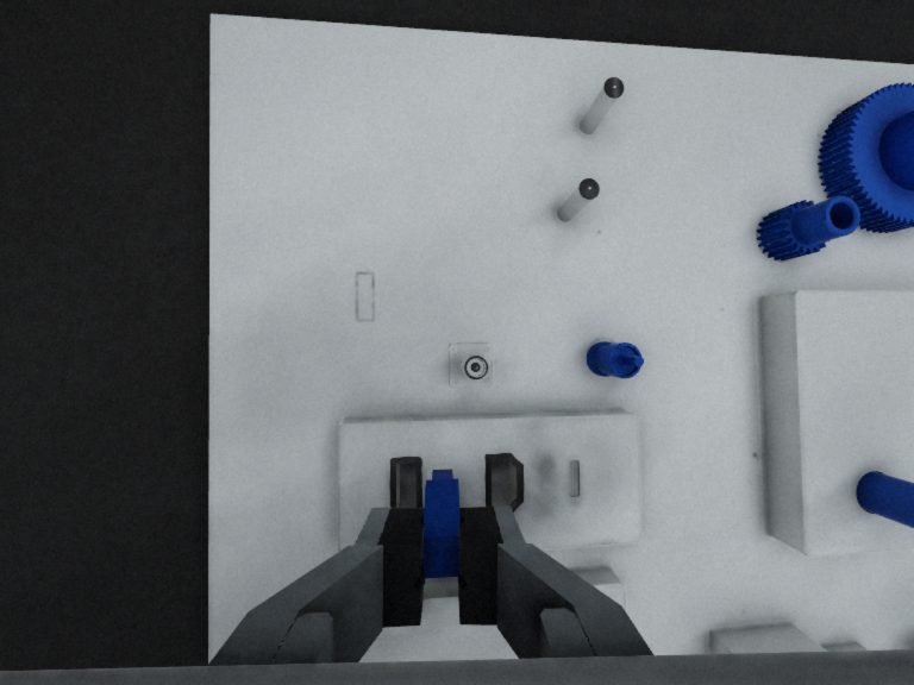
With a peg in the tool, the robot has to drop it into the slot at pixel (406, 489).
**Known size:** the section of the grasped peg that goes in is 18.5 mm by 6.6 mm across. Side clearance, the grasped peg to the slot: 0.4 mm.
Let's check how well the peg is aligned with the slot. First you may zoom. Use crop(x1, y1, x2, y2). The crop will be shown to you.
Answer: crop(370, 410, 550, 590)
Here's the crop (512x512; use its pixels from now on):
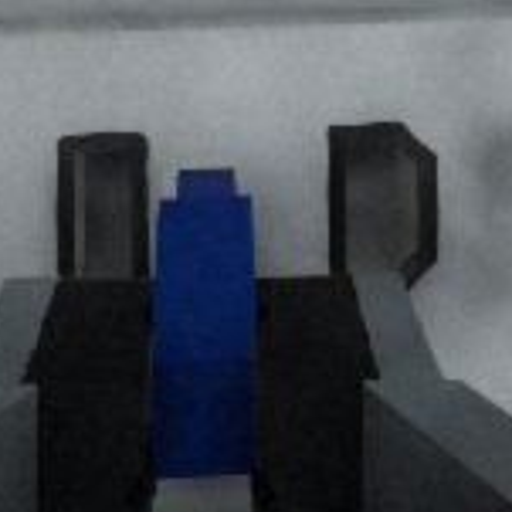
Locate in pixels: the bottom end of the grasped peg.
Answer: (208, 248)
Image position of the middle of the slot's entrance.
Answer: (103, 226)
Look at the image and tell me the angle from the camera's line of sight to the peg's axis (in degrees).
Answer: 28.3
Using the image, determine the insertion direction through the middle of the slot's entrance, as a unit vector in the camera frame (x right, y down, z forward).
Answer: [-0.08, 0.02, 1.00]
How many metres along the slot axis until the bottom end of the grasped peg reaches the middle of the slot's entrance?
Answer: 0.013 m
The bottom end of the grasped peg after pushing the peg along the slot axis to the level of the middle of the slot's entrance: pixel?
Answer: (204, 197)
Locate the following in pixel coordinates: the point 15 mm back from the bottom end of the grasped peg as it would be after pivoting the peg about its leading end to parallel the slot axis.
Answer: (212, 328)
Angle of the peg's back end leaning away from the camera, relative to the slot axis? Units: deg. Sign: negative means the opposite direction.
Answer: 1.4
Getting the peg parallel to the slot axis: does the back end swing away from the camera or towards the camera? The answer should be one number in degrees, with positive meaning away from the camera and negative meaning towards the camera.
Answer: -1.4
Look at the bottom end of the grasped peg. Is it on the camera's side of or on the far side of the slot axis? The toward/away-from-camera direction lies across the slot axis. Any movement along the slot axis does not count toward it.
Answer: camera's side
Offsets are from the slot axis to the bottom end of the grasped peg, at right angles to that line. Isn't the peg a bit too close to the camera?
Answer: Yes
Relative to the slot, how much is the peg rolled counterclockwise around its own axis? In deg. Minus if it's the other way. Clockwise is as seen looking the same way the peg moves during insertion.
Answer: 0.5
